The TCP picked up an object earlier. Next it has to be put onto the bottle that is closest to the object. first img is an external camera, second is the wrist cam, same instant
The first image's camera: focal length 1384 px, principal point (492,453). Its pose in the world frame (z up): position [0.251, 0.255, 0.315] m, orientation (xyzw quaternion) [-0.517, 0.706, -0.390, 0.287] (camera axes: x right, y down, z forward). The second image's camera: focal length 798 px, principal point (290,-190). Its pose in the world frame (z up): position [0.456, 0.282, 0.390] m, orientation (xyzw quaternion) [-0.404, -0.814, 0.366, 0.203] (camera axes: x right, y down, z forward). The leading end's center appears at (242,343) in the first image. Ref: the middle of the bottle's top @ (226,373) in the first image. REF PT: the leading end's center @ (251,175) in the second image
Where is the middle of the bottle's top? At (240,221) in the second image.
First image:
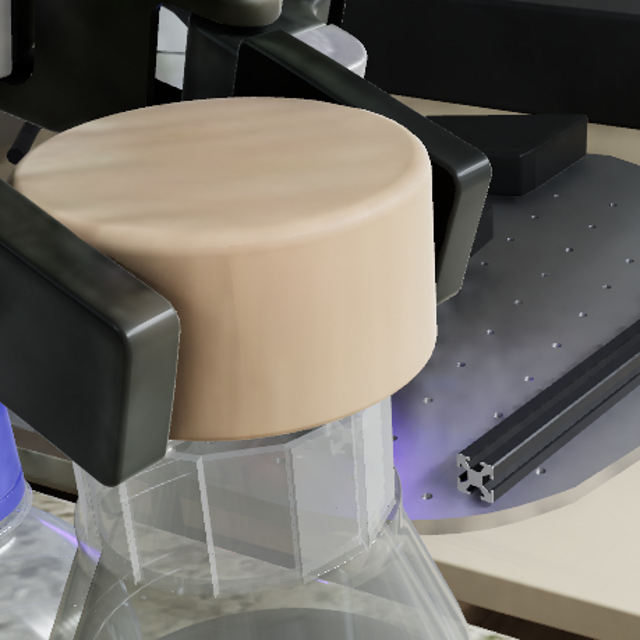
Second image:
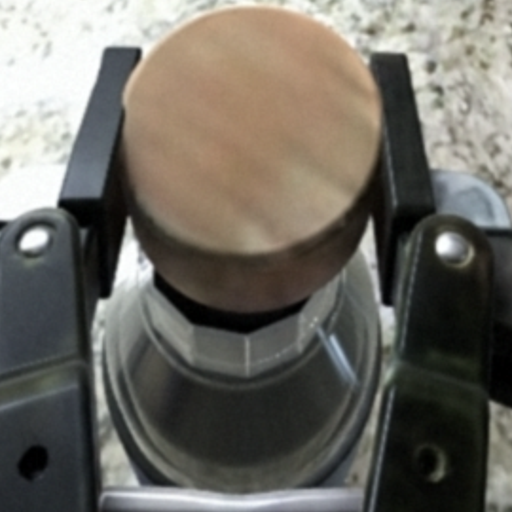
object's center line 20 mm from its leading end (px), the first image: (223,183)
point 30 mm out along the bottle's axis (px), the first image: (199,141)
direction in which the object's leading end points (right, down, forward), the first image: [0.01, 0.85, 0.52]
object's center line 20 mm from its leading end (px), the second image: (251,123)
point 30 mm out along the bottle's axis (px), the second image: (238,144)
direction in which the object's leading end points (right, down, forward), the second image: [-0.03, 0.75, 0.66]
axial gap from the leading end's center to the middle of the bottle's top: 7 mm
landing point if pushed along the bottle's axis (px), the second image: (251,191)
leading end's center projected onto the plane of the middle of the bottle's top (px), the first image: (247,393)
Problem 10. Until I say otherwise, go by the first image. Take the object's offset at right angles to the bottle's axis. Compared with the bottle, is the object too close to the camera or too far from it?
Too close
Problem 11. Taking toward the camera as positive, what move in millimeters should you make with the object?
-6 mm
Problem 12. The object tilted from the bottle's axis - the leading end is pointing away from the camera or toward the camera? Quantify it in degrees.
toward, 1°
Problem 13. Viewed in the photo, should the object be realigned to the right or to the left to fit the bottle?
Left
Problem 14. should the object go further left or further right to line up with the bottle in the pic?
further left
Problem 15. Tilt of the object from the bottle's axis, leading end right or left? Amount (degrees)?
0°
